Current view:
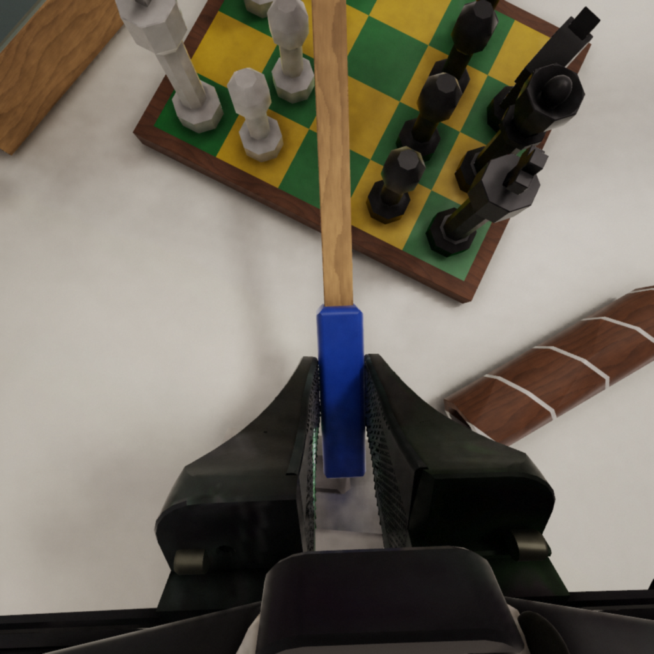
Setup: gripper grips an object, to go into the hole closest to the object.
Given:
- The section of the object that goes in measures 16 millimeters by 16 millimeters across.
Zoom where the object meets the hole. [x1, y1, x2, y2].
[270, 330, 480, 540]
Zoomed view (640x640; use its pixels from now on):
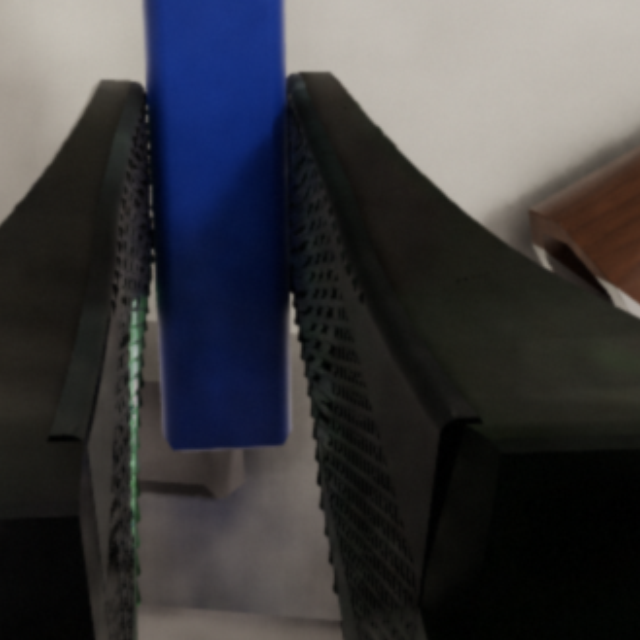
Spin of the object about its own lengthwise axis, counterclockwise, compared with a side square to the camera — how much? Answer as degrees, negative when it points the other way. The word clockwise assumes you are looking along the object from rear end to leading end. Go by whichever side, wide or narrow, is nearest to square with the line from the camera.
3.2
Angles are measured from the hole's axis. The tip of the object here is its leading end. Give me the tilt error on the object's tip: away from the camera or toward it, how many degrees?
Toward the camera, 11.7°
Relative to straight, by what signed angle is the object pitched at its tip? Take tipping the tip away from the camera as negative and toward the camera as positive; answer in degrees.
+11.7°
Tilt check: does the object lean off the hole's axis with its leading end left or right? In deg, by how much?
Right, 9.7 deg
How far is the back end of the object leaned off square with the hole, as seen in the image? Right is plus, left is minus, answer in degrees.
-9.7°
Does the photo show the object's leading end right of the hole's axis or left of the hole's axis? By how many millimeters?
Right, 5.9 mm
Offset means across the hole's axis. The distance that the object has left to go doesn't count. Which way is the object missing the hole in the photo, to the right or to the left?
It's missing it to the right.
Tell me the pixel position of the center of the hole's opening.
(176, 435)
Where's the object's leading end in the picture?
(224, 421)
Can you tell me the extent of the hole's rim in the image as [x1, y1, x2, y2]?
[105, 378, 245, 500]
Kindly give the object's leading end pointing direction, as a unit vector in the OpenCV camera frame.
[0.04, 0.98, 0.21]
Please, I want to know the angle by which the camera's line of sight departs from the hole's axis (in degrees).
40.6 deg
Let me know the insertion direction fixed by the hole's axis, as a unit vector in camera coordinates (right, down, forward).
[-0.10, 0.90, 0.42]
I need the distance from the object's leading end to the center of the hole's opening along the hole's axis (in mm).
3.3 mm
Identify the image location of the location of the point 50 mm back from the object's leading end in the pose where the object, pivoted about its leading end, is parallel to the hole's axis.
(280, 89)
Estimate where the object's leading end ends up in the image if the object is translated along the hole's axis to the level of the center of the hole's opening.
(221, 439)
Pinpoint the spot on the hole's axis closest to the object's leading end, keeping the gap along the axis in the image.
(179, 417)
